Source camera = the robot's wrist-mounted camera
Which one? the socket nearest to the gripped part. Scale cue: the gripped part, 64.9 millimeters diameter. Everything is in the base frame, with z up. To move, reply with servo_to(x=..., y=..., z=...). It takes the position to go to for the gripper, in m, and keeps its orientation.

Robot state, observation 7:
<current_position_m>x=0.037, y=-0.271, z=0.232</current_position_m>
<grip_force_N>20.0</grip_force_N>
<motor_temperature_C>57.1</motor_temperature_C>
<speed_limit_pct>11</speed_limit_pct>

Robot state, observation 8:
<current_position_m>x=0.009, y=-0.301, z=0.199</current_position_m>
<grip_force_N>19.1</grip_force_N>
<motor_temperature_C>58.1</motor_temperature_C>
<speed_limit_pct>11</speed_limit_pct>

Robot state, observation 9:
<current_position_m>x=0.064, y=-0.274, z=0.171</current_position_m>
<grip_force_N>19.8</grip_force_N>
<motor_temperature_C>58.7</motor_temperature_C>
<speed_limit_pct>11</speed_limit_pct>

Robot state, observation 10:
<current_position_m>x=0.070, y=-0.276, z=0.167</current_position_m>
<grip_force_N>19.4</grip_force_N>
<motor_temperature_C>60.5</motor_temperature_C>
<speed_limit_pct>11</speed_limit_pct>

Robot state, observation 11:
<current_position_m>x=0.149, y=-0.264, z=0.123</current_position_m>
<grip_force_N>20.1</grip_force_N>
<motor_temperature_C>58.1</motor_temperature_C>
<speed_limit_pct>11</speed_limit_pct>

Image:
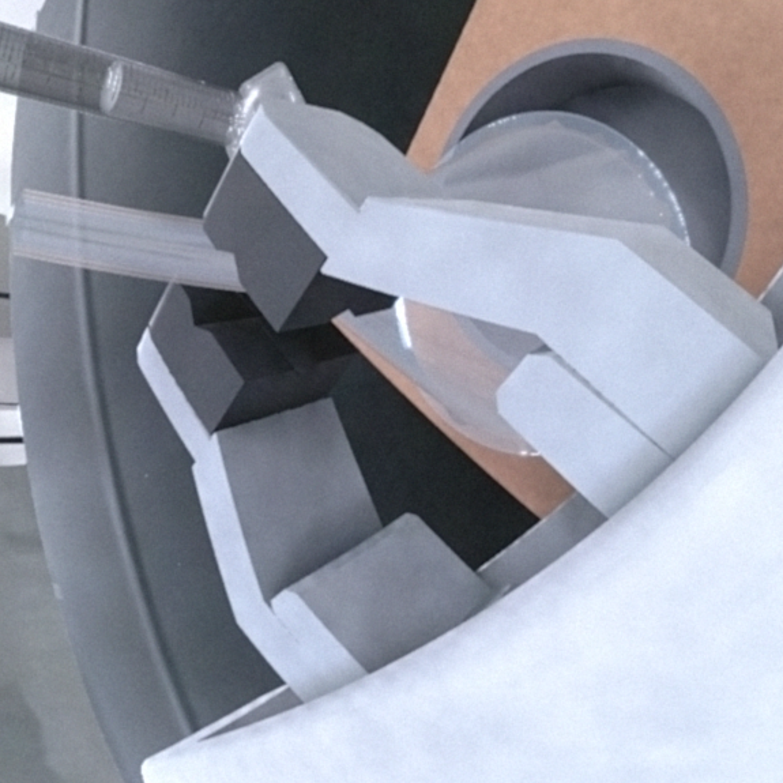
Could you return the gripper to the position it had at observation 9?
servo_to(x=0.064, y=-0.274, z=0.171)
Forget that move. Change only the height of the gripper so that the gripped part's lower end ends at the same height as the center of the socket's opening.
servo_to(x=0.149, y=-0.264, z=0.103)
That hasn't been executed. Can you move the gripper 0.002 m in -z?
servo_to(x=0.149, y=-0.264, z=0.121)
